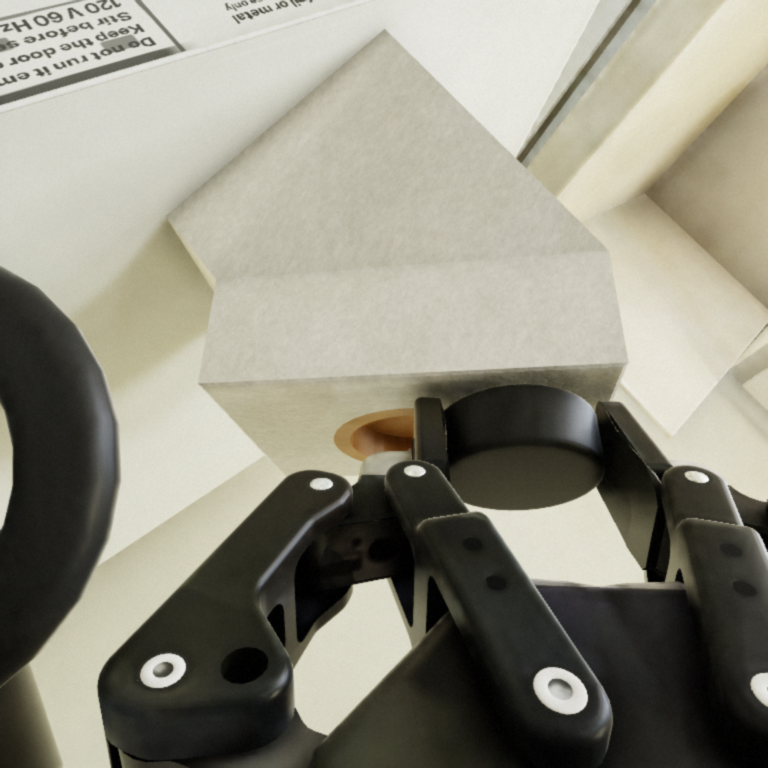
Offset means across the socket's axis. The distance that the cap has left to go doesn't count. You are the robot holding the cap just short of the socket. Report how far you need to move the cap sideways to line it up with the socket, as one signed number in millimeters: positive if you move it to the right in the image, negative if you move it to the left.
-28 mm

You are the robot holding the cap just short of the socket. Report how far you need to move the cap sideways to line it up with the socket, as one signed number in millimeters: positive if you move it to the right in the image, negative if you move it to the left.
-28 mm

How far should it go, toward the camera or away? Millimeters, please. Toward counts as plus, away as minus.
-25 mm

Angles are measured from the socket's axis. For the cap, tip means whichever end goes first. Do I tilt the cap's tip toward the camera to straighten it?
Yes.
